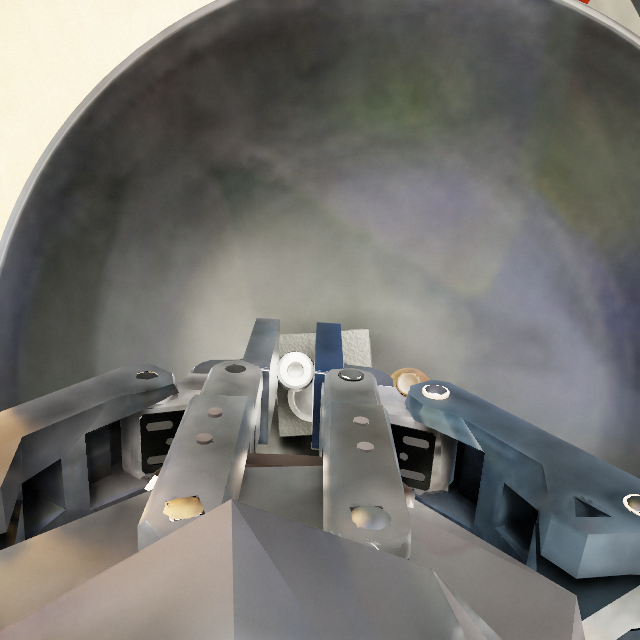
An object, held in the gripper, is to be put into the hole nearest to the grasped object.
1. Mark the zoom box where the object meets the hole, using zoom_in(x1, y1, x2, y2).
zoom_in(220, 300, 370, 450)
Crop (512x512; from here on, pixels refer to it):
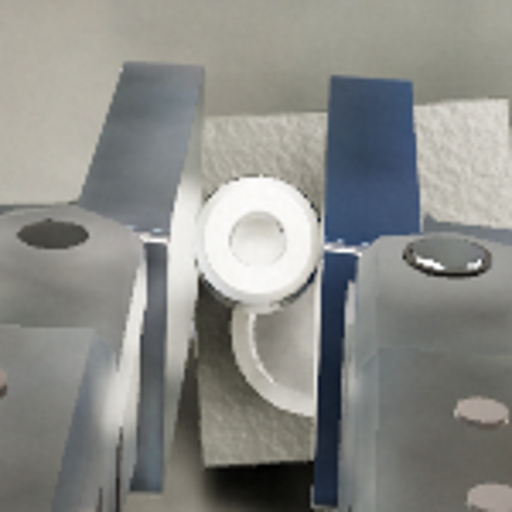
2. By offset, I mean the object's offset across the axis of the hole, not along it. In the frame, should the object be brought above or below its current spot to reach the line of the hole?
Below
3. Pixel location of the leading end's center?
(257, 250)
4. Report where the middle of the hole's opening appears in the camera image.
(316, 329)
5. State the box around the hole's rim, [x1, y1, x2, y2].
[248, 260, 385, 398]
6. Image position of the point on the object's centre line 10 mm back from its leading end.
(257, 239)
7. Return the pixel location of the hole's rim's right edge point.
(386, 328)
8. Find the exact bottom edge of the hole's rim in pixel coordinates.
(316, 399)
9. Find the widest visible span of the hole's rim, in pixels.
140 px
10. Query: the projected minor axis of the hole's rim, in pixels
137 px
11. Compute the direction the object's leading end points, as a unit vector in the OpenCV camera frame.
[-0.04, 0.17, 0.99]
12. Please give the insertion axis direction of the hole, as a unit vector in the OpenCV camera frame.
[0.04, 0.16, 0.99]
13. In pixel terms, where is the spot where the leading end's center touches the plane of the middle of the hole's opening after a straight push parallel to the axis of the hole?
(264, 257)
